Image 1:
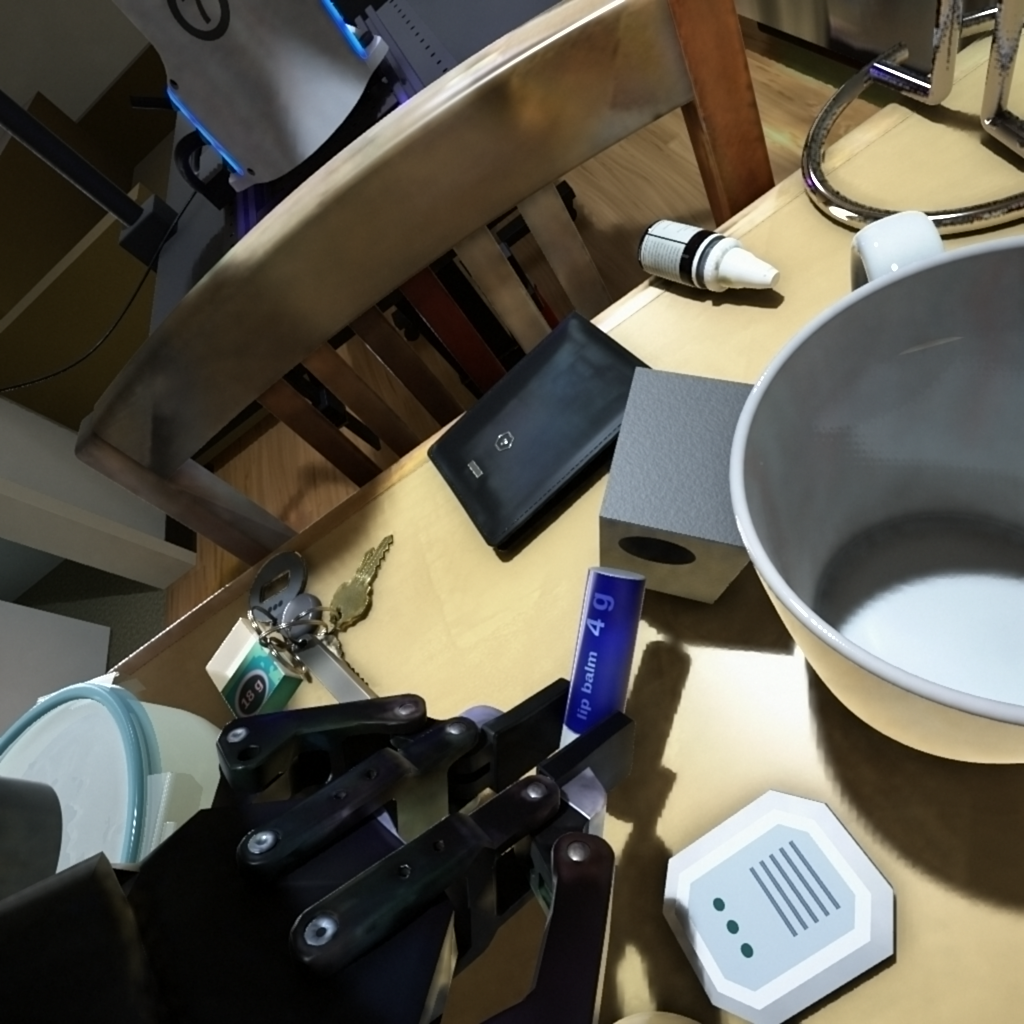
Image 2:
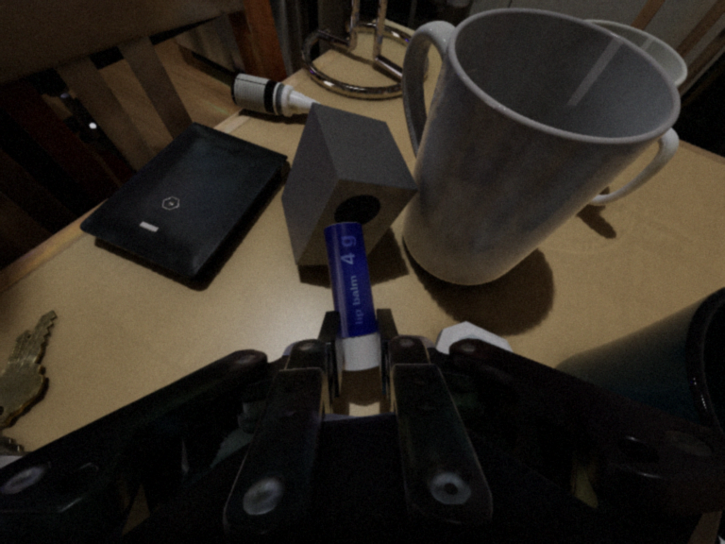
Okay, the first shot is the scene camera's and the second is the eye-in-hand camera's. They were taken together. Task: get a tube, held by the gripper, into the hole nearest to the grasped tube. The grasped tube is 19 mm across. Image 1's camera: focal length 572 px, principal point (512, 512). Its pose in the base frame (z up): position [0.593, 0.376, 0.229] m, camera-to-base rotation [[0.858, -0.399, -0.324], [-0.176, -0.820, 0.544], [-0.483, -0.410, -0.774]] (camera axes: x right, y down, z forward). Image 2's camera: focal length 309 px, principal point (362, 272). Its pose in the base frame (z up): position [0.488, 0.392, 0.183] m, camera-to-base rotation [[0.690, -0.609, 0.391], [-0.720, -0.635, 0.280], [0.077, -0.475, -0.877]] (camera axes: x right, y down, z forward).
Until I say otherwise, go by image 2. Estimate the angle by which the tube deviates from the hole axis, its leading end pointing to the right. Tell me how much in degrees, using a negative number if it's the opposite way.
10

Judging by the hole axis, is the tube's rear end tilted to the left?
yes

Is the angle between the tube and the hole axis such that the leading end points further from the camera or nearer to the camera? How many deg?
20 degrees nearer

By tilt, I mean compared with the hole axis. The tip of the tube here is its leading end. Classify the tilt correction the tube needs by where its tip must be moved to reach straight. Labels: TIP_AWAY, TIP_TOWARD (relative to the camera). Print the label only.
TIP_AWAY

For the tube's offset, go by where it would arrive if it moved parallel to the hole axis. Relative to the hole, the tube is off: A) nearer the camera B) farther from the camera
A

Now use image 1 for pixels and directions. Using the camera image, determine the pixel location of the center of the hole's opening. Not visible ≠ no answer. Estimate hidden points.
(656, 551)

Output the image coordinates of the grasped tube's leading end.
(617, 571)

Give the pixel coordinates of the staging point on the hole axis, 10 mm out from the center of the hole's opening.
(650, 580)

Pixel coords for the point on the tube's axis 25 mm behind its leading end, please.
(605, 646)

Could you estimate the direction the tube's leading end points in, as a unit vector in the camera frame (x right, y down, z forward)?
[0.15, -0.99, -0.04]

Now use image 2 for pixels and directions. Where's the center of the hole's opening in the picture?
(357, 211)

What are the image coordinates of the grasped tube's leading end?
(342, 227)

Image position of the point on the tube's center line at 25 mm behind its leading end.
(349, 277)

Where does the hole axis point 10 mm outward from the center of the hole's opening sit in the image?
(363, 227)

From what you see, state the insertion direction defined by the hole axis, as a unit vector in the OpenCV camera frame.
[-0.28, -0.85, 0.44]

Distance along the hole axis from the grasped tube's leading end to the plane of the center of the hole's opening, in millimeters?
9.3 mm

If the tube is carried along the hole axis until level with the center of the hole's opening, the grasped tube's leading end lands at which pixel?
(337, 212)

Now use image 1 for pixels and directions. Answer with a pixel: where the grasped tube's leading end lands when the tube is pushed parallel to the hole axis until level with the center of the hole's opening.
(623, 545)
